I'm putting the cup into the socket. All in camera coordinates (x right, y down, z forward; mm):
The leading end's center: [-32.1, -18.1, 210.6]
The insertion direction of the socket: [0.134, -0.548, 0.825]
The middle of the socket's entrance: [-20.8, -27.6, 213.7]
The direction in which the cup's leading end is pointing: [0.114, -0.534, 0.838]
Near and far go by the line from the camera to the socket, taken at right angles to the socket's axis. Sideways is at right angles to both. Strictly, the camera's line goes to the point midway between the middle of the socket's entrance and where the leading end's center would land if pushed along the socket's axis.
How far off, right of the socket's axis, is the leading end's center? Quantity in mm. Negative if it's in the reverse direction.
-6.1

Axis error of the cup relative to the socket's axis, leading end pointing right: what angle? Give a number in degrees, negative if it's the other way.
-0.5

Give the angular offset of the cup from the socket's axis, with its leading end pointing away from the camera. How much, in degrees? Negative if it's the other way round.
1.5

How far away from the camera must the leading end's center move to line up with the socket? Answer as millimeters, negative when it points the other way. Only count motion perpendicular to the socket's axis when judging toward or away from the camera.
-10.2
